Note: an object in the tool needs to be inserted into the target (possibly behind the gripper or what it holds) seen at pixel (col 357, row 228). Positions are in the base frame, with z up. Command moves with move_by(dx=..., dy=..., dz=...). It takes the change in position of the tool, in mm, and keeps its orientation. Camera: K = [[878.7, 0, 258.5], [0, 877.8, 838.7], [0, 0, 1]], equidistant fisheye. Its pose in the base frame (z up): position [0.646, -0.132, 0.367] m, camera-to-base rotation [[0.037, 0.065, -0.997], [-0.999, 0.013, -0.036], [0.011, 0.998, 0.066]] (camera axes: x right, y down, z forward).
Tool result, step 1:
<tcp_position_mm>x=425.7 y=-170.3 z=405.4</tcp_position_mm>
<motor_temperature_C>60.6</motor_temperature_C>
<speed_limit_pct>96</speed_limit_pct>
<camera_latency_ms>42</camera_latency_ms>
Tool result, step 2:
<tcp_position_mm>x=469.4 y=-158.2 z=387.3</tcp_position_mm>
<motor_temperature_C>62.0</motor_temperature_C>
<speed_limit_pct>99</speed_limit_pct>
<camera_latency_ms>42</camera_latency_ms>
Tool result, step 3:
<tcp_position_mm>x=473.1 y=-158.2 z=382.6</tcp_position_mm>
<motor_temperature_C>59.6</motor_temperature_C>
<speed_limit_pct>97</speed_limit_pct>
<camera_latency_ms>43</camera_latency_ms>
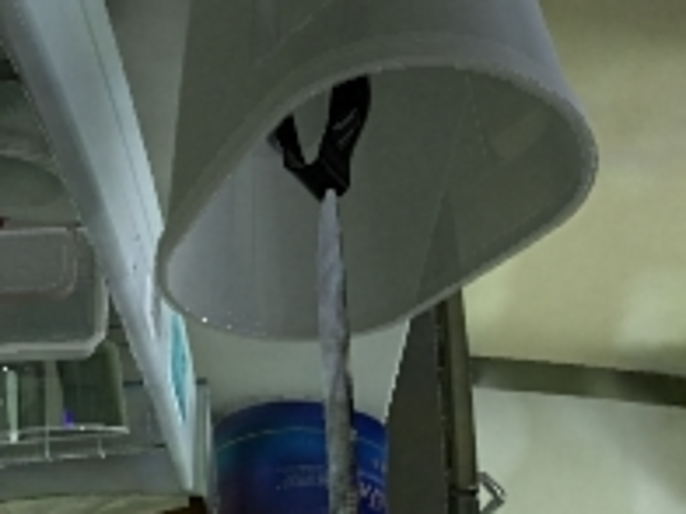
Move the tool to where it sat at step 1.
move_by(dx=-47.4, dy=-12.1, dz=22.8)

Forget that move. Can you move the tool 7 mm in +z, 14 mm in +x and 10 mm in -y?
move_by(dx=14.0, dy=-10.0, dz=7.0)

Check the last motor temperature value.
59.6 C
